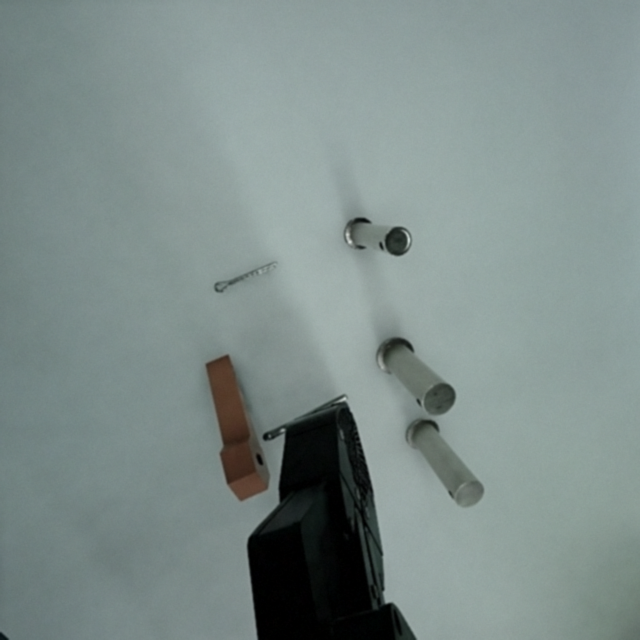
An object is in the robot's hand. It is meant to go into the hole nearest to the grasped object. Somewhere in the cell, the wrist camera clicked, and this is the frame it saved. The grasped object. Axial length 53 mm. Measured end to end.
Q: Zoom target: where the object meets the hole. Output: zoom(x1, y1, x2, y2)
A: zoom(220, 390, 320, 490)
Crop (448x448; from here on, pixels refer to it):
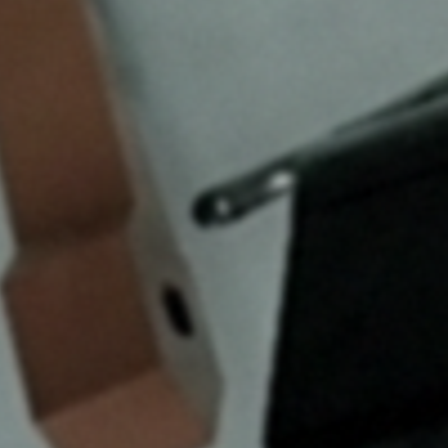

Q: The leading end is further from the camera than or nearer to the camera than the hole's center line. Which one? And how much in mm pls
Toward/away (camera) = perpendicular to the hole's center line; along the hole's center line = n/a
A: Unclear from this view: probably between 6 mm nearer and 5 mm further. A closer look or another angle would help.

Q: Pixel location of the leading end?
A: [194, 219]

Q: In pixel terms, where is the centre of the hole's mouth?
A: [177, 309]

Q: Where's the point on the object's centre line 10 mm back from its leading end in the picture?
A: [265, 183]

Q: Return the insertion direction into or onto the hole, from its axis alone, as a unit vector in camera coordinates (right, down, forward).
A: [-0.92, 0.39, -0.06]

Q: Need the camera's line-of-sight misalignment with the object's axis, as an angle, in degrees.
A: 78°

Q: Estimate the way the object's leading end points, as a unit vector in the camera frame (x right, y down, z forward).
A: [-0.90, 0.44, -0.07]

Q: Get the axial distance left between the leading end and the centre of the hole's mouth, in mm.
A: 5 mm

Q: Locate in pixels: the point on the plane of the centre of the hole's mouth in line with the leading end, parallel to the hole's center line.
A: [155, 236]

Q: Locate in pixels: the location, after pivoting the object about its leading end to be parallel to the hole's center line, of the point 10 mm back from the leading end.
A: [267, 187]

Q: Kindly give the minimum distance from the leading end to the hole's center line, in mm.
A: 9 mm
